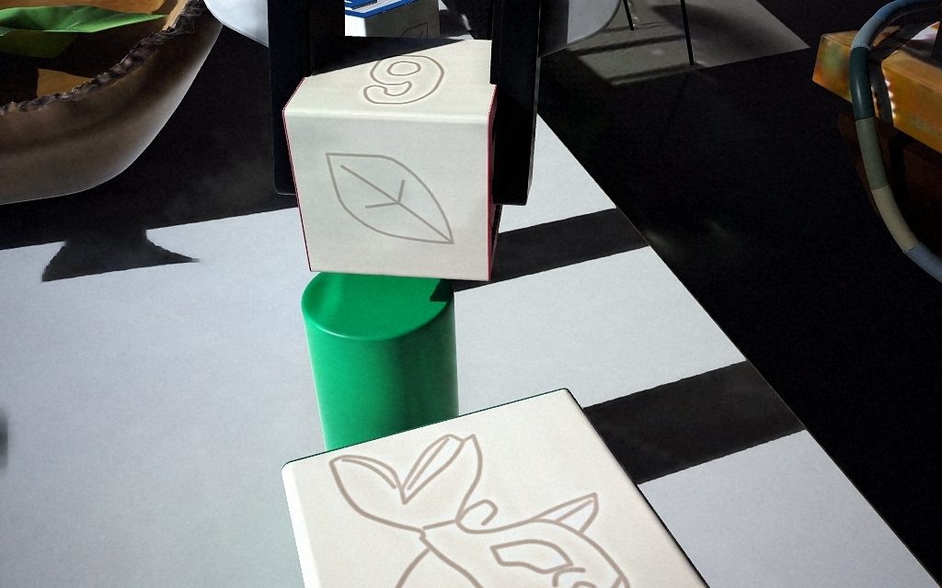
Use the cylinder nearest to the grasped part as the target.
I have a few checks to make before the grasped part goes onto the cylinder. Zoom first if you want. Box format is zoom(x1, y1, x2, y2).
zoom(250, 0, 630, 380)
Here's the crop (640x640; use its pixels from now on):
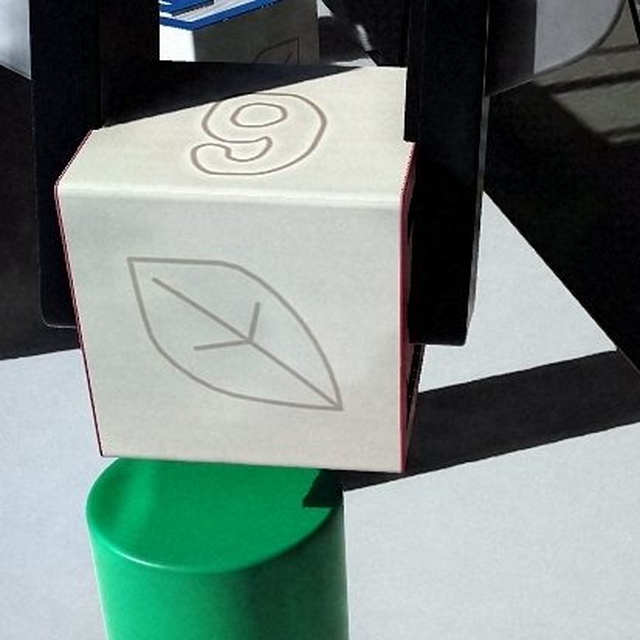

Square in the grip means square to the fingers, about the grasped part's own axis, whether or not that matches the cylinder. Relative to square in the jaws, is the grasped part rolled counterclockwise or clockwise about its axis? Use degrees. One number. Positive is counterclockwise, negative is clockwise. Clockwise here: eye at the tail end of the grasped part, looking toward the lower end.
0

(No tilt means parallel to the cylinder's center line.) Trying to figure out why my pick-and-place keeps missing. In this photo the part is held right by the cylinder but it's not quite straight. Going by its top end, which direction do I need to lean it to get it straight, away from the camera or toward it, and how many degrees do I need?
Away from the camera, 5°

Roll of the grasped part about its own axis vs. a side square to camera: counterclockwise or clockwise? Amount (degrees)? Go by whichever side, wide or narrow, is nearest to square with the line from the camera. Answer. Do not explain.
Clockwise, 12°

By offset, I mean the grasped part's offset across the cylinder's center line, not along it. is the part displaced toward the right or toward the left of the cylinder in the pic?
toward the right

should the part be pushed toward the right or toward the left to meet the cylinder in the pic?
toward the left
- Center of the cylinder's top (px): [215, 489]
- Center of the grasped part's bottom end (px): [276, 385]
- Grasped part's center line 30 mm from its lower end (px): [258, 121]
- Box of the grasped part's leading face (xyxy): [100, 307, 430, 478]
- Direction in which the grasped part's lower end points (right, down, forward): [0.01, 0.78, 0.63]
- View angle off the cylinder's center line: 57°
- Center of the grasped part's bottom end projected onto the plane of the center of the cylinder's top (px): [282, 482]
